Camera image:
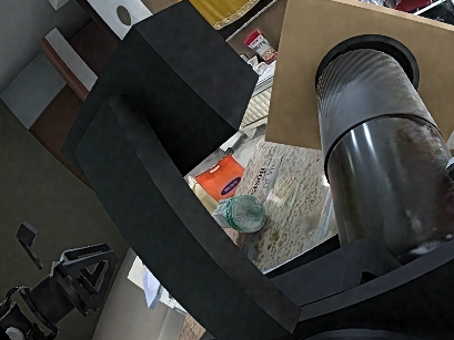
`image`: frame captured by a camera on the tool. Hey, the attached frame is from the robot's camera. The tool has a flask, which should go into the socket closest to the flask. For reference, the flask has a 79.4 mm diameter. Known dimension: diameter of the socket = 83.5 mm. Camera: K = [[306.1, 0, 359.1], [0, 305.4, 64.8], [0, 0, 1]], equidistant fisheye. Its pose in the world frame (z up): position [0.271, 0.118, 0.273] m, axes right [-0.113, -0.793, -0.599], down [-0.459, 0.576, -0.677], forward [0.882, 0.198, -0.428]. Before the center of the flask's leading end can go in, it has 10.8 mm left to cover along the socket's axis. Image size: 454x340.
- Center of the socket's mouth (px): (368, 83)
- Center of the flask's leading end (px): (362, 91)
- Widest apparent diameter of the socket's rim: 92 px
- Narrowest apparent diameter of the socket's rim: 78 px
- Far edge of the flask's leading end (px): (371, 126)
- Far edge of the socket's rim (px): (376, 118)
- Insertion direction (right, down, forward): [-0.11, -0.46, 0.88]
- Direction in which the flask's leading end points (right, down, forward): [-0.15, -0.41, 0.90]
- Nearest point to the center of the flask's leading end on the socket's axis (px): (370, 89)
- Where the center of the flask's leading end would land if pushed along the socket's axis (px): (361, 85)
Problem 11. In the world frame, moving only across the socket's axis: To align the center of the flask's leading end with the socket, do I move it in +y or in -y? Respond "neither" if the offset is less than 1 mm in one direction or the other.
-y
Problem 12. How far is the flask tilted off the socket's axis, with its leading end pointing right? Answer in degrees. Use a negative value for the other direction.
-2.9
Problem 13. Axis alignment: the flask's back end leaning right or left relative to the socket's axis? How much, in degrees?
2.9 degrees right
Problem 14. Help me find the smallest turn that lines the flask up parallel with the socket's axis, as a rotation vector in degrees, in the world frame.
[0, -1, -4]
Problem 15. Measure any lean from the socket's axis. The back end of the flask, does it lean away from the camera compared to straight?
No
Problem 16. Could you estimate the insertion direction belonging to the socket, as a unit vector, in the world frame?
[1.00, 0.00, 0.00]
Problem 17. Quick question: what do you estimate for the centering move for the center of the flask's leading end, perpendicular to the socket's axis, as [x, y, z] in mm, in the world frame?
[0.0, -5.9, -2.9]
